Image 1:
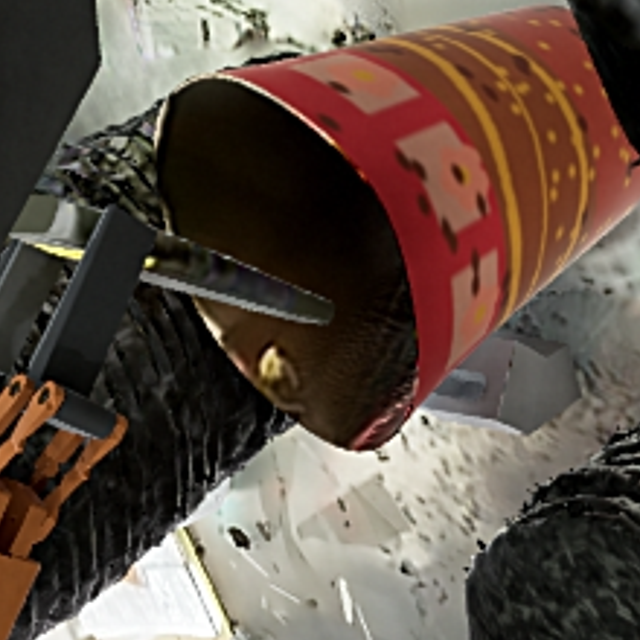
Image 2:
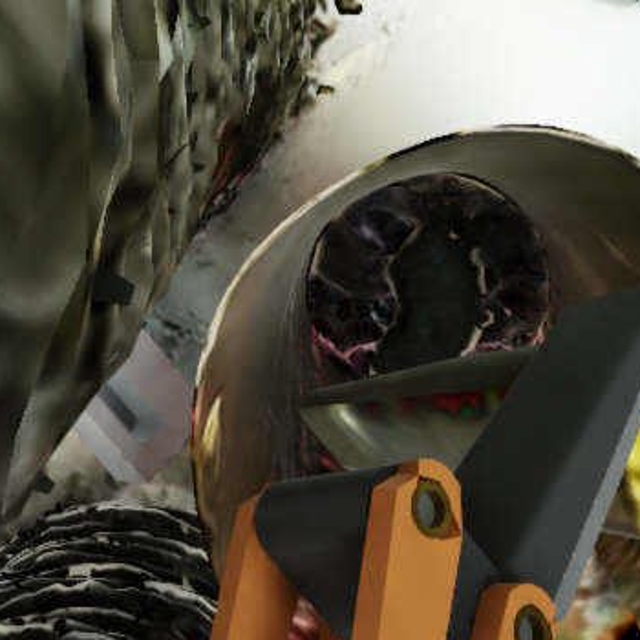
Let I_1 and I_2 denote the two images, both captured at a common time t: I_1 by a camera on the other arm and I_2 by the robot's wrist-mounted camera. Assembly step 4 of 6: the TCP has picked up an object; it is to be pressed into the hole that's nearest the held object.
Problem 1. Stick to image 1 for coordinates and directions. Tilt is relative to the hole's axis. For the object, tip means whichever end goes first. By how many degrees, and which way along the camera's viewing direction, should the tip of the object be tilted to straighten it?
2° away from the camera
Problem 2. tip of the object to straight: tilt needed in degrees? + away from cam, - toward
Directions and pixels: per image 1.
+2°
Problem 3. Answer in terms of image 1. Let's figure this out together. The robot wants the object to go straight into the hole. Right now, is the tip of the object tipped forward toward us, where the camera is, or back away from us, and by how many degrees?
Forward toward us, 2 degrees.
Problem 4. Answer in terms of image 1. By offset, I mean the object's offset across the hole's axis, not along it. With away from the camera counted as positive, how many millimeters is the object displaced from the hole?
-12.6 mm
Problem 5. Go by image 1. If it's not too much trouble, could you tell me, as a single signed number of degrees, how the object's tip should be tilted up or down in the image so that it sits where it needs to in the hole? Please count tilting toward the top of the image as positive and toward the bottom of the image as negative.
-5°
